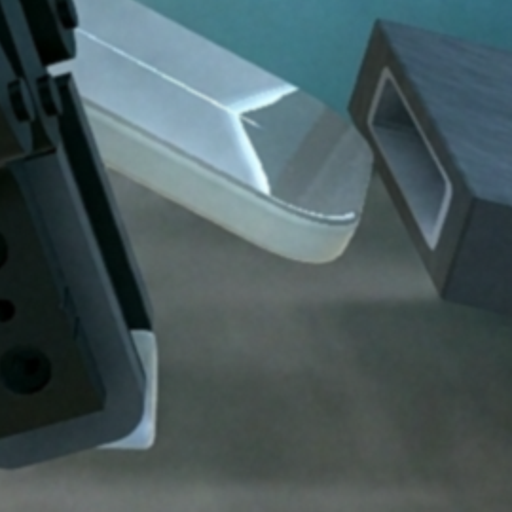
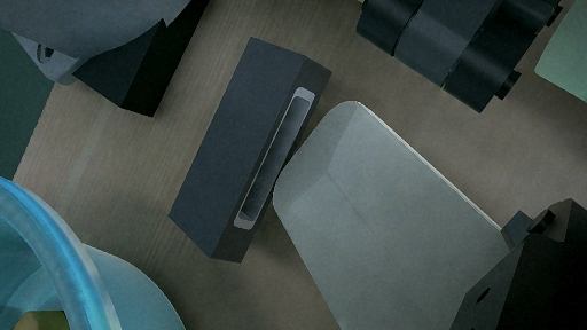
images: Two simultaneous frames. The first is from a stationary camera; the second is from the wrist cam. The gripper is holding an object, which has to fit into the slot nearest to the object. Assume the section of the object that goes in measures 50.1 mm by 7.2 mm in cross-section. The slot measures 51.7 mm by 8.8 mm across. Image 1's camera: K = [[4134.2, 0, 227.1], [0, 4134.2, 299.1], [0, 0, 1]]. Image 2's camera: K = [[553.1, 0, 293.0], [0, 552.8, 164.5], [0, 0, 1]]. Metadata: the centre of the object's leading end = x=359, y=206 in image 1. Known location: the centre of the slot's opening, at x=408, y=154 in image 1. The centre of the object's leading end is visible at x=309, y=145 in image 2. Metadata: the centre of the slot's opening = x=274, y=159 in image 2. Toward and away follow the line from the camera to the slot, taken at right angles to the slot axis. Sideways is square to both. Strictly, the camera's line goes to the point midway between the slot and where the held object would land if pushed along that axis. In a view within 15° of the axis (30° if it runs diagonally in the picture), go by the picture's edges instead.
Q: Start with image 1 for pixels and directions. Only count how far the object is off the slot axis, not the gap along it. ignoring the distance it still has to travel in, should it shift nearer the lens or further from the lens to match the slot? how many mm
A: further from the lens, 8.5 mm
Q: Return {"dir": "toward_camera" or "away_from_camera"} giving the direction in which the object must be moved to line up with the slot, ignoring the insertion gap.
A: {"dir": "away_from_camera"}
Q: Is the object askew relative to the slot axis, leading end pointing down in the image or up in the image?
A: Down
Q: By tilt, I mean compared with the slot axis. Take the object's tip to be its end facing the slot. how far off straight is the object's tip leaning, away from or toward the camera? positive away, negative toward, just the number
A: -9°
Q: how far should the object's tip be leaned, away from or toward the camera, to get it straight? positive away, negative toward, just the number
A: +9°
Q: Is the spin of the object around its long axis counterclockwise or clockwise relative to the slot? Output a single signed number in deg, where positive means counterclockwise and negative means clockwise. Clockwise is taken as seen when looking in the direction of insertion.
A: -5
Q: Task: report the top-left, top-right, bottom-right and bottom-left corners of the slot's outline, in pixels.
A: x=387, y=72, x=448, y=185, x=429, y=241, x=370, y=125
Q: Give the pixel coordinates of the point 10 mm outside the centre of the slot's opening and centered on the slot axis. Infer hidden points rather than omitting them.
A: x=344, y=138
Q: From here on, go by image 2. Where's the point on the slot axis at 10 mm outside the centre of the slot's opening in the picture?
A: x=289, y=169
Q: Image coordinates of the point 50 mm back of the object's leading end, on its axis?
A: x=367, y=219
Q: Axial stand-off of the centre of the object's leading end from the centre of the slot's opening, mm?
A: 7.6 mm
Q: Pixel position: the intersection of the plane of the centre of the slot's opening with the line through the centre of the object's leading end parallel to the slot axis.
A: x=297, y=139
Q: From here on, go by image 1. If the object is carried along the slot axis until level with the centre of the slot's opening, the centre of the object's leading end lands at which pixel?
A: x=407, y=217
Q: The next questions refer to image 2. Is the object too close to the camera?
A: No.
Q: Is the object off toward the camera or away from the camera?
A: away from the camera
